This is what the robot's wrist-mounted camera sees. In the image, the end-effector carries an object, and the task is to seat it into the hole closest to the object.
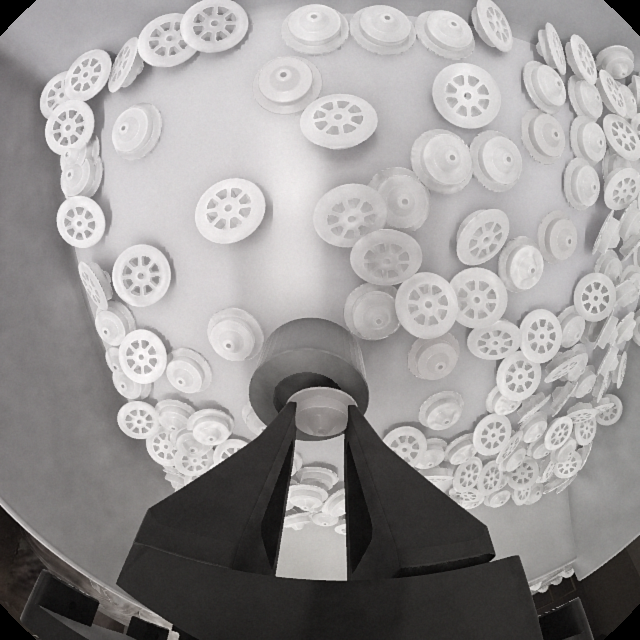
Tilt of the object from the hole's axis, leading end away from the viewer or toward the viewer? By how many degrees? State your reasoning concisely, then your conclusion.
If it were straight, the object would be seen about 41° from end-on
It's seen about 54° from end-on
Its tail end leans 54 - 41 = 13° away from the viewer, so its leading end points toward the viewer
=> 13° toward
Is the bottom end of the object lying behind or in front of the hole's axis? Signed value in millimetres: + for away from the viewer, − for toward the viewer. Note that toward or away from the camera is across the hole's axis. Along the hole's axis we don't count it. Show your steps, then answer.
Leading end at (321, 407), hole at (308, 401)
Gap along the axis ≈ 3.8 mm
Pushed straight in, it lands at (322, 401)
Its miss has a component of 0.8 px toward the viewer
Scale that way ≈ 1.84 px/mm
Offset = 0.8 / 1.84 = 0.4 mm
=> -0.4
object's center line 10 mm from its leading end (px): (320, 428)
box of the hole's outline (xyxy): [272, 372, 344, 426]
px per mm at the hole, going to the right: 2.4
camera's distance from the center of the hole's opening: 12.2 cm
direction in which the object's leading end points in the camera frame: [0.04, -0.60, 0.80]
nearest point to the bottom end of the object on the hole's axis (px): (307, 407)
